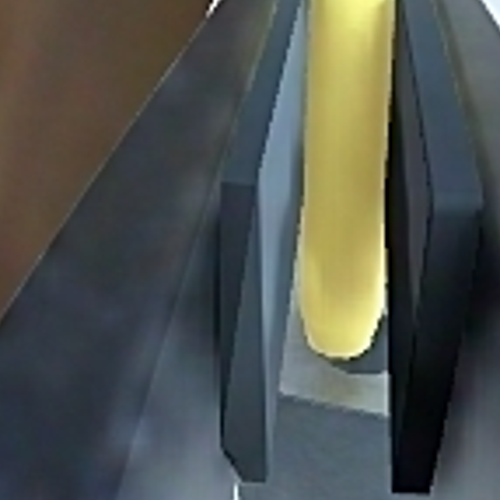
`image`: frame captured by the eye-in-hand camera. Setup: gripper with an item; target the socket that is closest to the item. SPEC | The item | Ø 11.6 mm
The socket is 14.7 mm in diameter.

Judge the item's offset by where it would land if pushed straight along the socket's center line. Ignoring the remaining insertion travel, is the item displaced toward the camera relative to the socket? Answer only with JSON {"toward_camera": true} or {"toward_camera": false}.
{"toward_camera": true}
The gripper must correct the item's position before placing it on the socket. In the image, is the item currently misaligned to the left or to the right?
To the left
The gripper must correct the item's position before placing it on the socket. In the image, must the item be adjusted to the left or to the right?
To the right
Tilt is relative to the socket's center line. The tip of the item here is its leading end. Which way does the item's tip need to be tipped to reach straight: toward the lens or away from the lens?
Away from the lens, by 2°.
